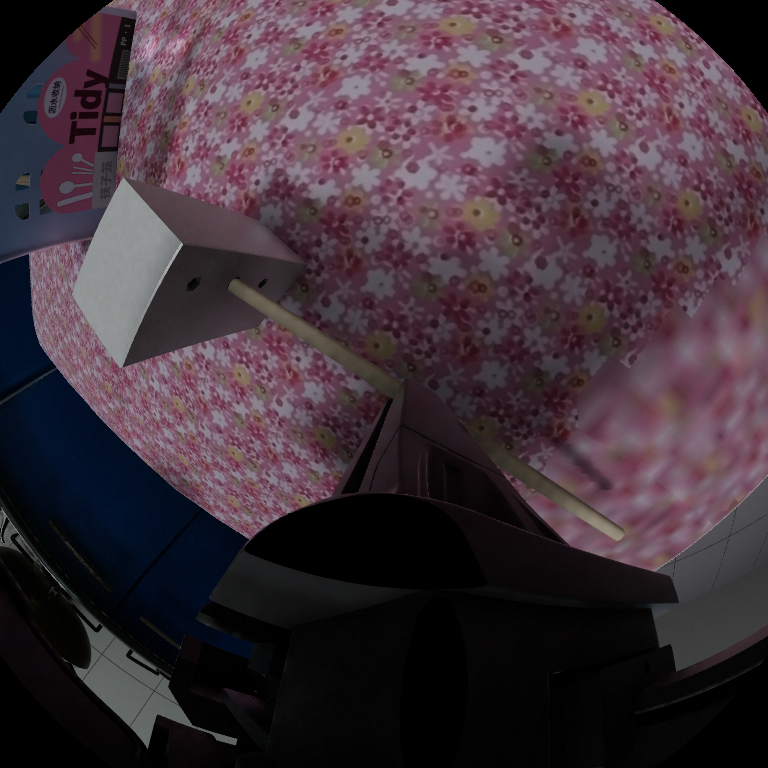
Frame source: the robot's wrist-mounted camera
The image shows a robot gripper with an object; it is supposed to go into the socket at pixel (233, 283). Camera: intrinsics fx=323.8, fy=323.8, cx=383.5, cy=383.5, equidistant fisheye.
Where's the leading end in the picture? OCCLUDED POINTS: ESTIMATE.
(232, 283)
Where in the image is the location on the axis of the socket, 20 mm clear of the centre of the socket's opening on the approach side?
(274, 324)
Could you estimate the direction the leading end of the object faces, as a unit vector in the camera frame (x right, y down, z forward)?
[-0.83, -0.54, -0.16]
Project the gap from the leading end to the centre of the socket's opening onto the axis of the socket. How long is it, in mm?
3.2 mm
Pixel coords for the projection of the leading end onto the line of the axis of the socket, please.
(239, 289)
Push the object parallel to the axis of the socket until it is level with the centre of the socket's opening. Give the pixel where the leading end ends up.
(225, 277)
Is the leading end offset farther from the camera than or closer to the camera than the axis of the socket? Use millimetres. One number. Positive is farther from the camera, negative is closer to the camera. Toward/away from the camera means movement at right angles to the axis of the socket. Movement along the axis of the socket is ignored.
-7.5
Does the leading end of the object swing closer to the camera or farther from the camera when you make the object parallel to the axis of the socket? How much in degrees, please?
farther, 1°
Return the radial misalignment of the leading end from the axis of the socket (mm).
7.5 mm
